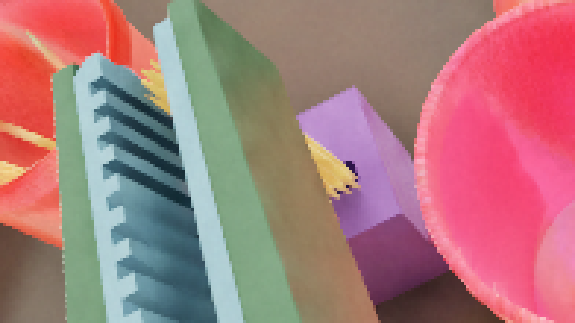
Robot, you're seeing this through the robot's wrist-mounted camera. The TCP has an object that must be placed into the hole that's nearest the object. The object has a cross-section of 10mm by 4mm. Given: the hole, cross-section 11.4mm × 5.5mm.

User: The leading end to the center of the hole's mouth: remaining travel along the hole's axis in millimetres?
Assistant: 3 mm
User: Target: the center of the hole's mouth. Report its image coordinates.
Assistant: (330, 183)
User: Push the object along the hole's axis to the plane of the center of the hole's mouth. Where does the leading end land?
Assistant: (346, 199)
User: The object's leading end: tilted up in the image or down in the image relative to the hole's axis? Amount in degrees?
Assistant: up, 2°
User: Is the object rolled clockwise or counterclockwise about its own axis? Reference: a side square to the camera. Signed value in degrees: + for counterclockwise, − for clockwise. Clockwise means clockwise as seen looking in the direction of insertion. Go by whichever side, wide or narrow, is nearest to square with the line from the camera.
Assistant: -32
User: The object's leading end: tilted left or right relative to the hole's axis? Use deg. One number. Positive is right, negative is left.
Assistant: 3
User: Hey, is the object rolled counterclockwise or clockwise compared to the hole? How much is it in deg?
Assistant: counterclockwise, 1°
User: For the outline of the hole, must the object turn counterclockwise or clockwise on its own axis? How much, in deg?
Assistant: clockwise, 1°
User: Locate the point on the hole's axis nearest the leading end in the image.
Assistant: (324, 178)
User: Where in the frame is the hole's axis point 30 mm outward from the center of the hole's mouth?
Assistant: (265, 123)
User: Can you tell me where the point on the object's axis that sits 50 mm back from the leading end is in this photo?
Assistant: (196, 96)
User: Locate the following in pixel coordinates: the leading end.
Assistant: (340, 193)
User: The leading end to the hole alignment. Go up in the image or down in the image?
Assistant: up
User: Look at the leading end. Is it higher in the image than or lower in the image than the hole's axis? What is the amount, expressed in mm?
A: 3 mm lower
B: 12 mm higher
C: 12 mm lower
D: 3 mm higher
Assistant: A
